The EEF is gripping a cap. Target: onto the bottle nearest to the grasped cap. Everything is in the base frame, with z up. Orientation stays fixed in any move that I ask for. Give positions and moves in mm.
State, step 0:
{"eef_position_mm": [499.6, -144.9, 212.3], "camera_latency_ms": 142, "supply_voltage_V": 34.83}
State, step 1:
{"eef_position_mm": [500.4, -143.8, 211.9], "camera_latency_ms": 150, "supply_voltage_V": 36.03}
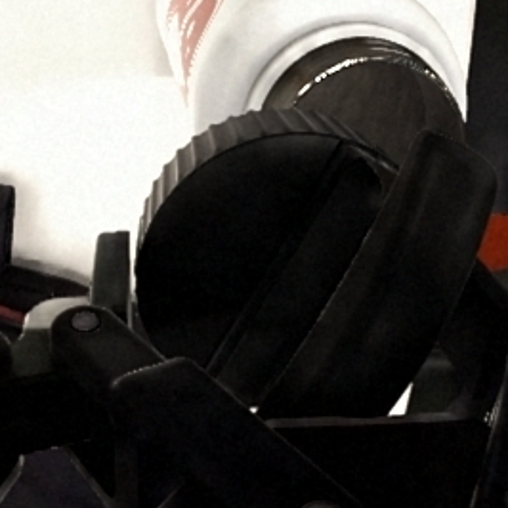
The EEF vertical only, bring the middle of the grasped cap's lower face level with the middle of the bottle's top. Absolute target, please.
[500.4, -143.8, 188.9]
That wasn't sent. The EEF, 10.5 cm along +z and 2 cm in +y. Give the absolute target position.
[500.4, -123.8, 316.9]
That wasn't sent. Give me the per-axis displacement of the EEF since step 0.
[0.8, 1.1, -0.4]
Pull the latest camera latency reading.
150 ms
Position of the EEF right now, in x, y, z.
[500.4, -143.8, 211.9]
